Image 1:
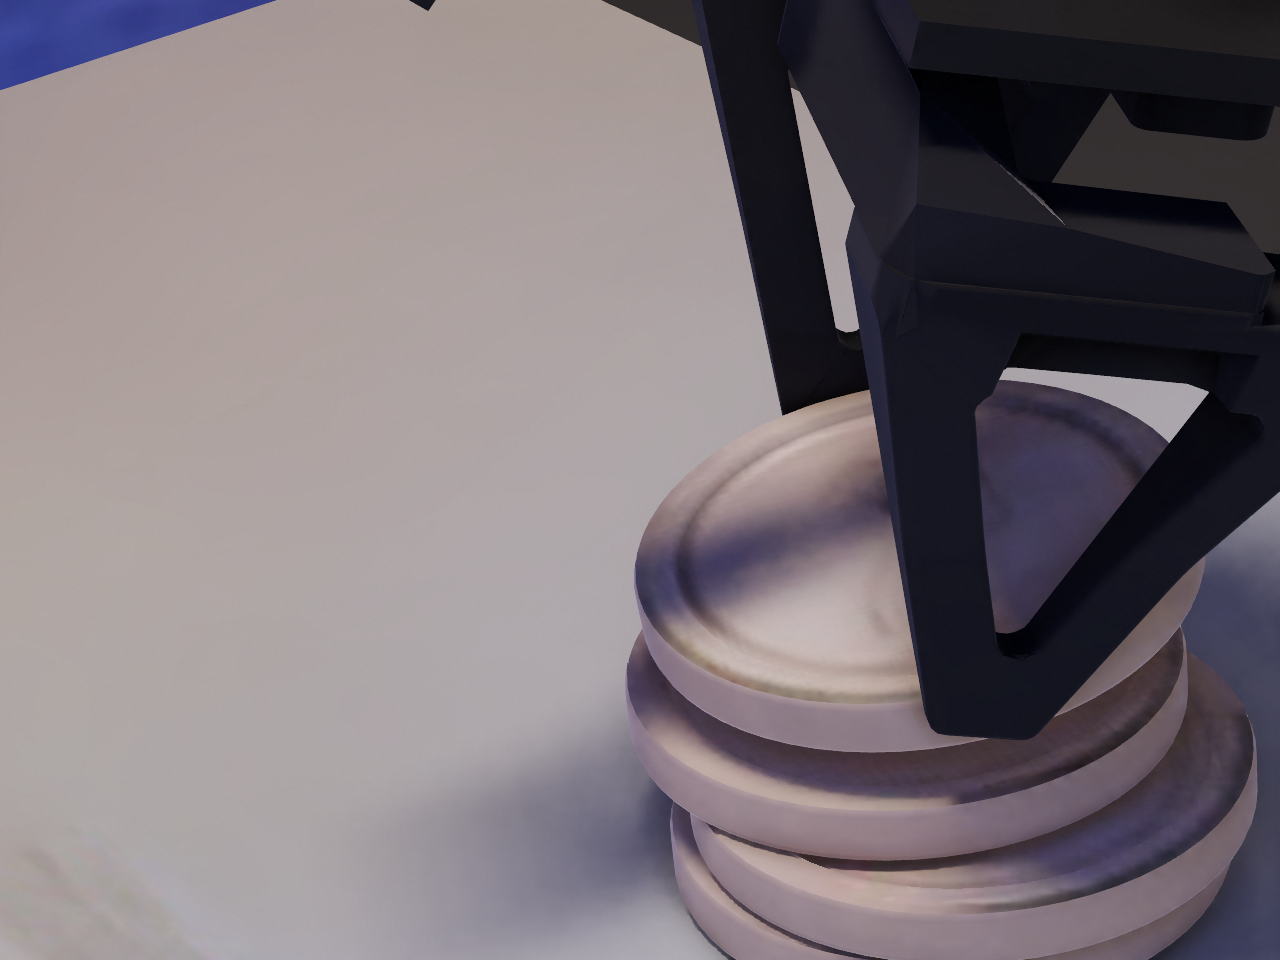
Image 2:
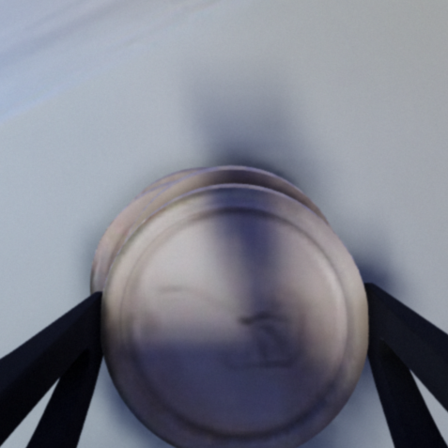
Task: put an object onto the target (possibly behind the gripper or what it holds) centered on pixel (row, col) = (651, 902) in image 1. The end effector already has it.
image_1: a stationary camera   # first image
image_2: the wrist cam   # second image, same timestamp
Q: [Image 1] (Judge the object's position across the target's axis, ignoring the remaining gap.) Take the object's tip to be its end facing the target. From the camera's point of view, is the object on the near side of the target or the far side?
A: The far side.
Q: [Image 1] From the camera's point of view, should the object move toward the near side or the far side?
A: Toward the near side.
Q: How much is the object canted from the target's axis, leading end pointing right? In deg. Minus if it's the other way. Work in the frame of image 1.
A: 4.4
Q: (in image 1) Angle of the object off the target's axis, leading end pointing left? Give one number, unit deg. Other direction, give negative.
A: -4.4
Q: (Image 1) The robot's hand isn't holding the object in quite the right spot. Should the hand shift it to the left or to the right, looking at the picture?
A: It should shift it to the left.
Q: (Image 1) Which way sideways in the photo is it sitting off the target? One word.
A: right
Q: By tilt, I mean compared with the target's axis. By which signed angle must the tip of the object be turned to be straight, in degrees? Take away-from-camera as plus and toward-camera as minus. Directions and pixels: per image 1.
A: -4.2°
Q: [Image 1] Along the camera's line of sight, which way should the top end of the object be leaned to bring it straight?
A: Away from the camera
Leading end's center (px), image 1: (921, 581)
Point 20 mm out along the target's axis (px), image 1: (893, 528)
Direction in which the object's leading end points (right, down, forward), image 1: [0.17, 0.83, 0.53]
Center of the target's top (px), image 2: (232, 282)
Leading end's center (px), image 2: (233, 309)
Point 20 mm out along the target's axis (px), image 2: (234, 315)
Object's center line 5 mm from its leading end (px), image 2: (233, 317)
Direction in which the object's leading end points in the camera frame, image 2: [0.02, 0.04, 1.00]
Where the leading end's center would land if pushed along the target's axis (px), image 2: (232, 292)
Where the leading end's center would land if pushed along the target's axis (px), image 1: (926, 646)
